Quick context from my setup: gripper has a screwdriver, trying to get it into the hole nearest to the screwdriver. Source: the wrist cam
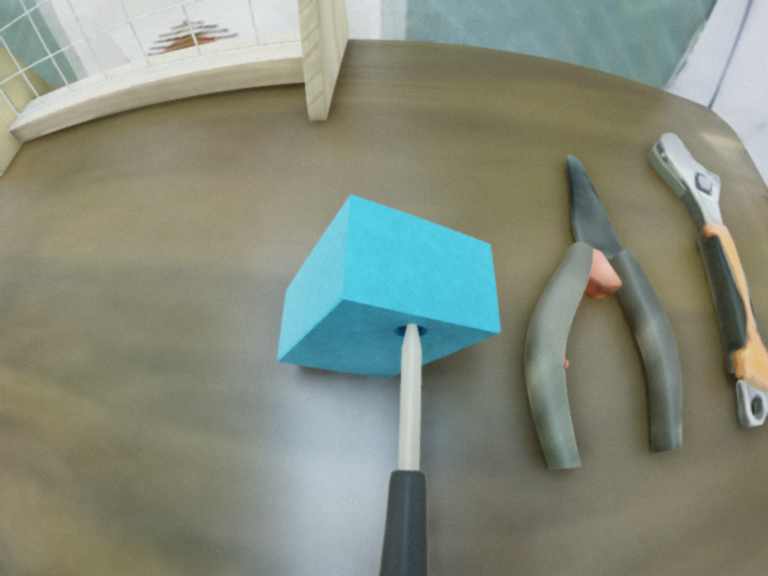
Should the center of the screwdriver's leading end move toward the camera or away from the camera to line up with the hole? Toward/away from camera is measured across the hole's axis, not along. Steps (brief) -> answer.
Leading end at (412, 325), hole at (410, 331)
Gap along the axis ≈ 0.7 mm
Pushed straight in, it lands at (411, 322)
Its miss has a component of 9.0 px toward the camera
Scale that way ≈ 1.37 px/mm
Offset = 9.0 / 1.37 = 6.6 mm
Answer: Away
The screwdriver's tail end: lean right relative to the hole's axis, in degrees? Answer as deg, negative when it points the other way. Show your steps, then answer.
Leading end at (412, 325)
50 mm back along its center line: (405, 537)
If it were straight, that would be at (410, 538)
The difference has a component of 4.8 px left
At about 4.61 px/mm, that's 4.8 / 4.61 = 1.0 mm
Its tail end leans asin(1.0 / 50) = 1° that way, so its leading end points right
Answer: -1
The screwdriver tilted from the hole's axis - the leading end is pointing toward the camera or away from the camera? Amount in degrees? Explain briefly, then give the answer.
If it were straight, the screwdriver would be seen about 70° from end-on
It's seen about 71° from end-on
Its tail end leans 71 - 70 = 1° away from the camera, so its leading end points toward the camera
Answer: Toward, 1°
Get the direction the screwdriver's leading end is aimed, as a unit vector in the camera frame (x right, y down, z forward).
[0.04, -0.91, 0.41]
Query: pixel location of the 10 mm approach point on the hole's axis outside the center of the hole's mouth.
(410, 369)
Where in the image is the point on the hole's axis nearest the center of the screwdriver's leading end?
(410, 334)
